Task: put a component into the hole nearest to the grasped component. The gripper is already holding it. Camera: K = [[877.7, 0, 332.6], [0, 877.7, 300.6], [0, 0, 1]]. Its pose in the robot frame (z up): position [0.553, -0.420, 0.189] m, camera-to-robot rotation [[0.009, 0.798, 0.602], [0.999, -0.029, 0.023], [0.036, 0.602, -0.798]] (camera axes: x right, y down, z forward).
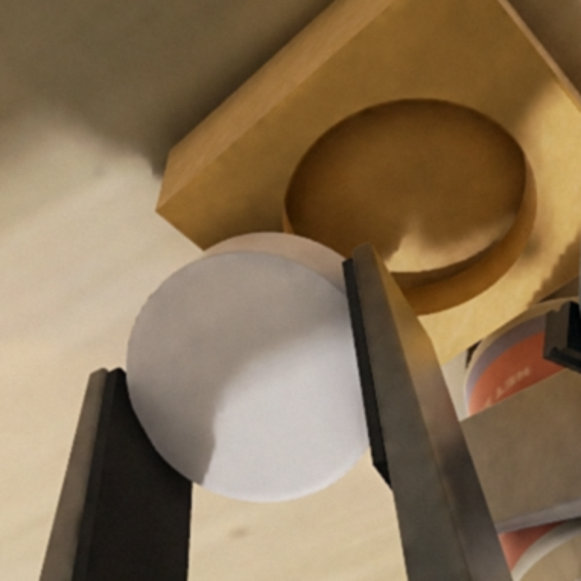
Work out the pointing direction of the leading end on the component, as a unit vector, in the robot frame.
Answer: [0.38, 0.18, -0.91]
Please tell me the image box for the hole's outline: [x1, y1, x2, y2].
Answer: [282, 98, 536, 317]
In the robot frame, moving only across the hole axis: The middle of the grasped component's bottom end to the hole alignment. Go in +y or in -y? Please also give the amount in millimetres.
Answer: +y, 30 mm
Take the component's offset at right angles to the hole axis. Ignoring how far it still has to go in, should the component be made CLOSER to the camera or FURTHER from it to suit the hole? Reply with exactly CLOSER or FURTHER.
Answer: CLOSER
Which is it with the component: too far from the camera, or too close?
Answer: Too far from the camera, 22 mm.
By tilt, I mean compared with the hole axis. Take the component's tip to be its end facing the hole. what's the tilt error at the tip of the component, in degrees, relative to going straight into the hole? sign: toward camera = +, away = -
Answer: -23°
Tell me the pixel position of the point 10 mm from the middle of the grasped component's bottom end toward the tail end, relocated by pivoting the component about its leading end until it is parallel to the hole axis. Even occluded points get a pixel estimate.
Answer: (272, 383)
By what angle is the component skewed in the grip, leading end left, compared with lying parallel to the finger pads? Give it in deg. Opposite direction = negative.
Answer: -1
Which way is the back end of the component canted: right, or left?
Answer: It's canted left.
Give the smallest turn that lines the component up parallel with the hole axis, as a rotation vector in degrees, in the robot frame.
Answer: [-11, 22, 0]
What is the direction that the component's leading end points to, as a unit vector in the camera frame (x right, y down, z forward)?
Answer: [0.16, -0.25, 0.96]
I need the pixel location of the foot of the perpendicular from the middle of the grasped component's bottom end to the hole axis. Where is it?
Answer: (418, 258)
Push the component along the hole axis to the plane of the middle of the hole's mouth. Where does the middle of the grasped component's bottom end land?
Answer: (274, 307)
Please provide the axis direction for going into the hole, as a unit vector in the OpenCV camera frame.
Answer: [-0.04, -0.60, 0.80]
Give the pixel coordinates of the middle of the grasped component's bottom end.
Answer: (273, 351)
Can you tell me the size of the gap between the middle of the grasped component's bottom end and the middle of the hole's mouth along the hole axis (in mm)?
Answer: 16 mm
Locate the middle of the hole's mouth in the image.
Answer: (409, 217)
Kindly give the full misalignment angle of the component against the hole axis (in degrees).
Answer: 25 degrees
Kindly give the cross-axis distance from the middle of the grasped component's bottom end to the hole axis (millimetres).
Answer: 38 mm
